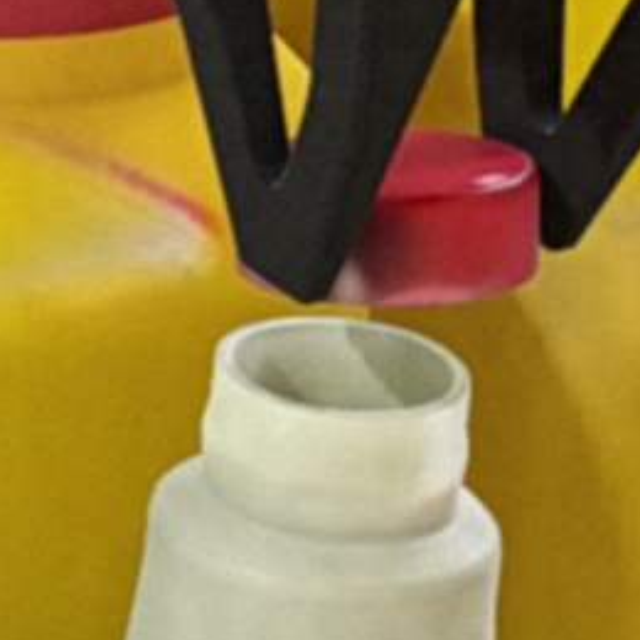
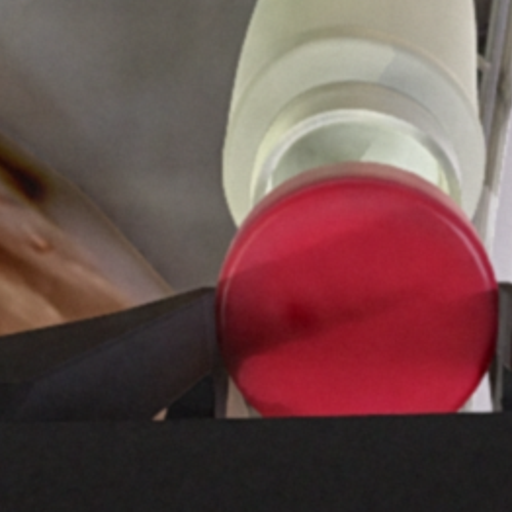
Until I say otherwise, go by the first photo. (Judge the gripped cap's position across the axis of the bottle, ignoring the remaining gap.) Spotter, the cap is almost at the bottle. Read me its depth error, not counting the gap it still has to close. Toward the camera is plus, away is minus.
+5.0 mm

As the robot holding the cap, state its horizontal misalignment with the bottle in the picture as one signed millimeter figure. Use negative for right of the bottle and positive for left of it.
-4.1 mm

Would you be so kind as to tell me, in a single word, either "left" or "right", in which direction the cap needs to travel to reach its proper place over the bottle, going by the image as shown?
left

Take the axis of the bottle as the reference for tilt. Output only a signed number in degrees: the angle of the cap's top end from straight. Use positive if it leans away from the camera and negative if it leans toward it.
6

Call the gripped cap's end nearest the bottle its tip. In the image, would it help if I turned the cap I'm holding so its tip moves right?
No
